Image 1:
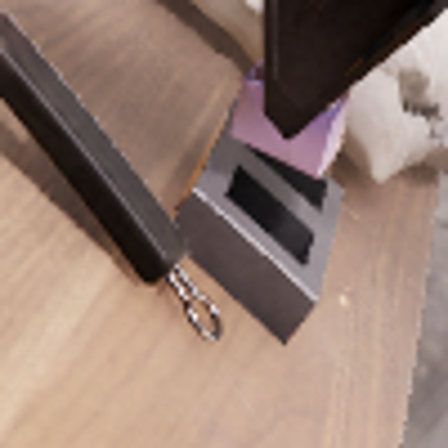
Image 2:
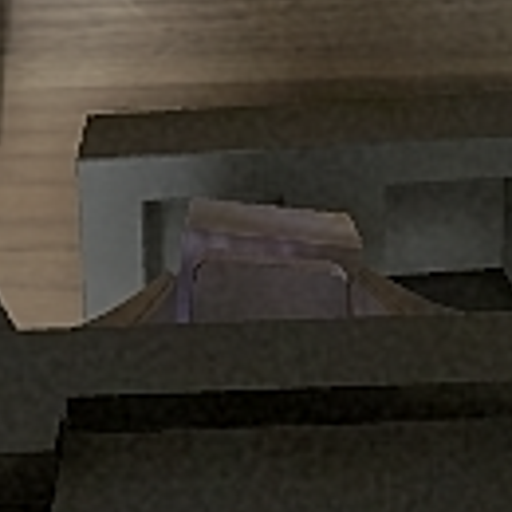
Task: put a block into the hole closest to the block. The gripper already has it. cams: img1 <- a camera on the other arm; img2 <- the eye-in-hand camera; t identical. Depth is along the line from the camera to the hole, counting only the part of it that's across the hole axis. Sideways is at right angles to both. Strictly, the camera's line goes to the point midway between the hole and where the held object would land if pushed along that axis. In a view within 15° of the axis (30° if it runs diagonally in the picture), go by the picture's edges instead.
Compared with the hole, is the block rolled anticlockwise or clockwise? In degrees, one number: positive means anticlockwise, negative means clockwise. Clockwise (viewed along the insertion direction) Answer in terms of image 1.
-7
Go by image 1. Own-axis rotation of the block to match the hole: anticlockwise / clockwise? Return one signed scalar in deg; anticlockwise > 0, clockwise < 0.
+7
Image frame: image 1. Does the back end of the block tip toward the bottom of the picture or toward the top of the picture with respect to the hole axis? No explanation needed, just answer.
Up
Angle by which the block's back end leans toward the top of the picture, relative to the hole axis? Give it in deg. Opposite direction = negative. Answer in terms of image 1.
+19
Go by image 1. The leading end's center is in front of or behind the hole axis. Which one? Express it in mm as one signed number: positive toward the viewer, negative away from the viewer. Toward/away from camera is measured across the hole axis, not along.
-7
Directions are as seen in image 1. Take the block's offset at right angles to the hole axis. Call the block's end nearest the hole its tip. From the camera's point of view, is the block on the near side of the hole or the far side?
The far side.
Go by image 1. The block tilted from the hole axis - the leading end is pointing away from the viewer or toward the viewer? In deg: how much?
6° away
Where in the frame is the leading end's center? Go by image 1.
(285, 142)
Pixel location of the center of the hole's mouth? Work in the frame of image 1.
(271, 214)
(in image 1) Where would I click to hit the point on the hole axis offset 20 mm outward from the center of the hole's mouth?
(304, 167)
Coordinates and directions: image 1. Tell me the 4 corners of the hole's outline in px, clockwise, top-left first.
(238, 164), (315, 233), (305, 269), (224, 195)
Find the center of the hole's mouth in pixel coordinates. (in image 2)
(219, 265)
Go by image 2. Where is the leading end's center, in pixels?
(263, 293)
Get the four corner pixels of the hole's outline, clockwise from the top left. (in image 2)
(140, 200), (293, 190), (295, 329), (146, 340)
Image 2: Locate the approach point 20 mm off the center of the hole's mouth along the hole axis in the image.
(223, 339)
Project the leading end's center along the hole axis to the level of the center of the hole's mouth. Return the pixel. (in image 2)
(254, 226)
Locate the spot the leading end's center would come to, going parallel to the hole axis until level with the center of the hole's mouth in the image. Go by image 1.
(253, 188)
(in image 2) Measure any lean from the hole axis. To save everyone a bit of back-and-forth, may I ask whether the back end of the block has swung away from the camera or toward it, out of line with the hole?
Toward
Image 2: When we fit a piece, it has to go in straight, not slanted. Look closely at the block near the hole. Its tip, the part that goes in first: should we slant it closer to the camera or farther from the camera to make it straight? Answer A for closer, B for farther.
A
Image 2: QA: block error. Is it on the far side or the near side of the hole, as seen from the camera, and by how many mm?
Near side, 8 mm
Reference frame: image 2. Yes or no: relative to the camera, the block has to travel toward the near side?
No
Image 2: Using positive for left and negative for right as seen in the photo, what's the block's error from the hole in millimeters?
-9 mm
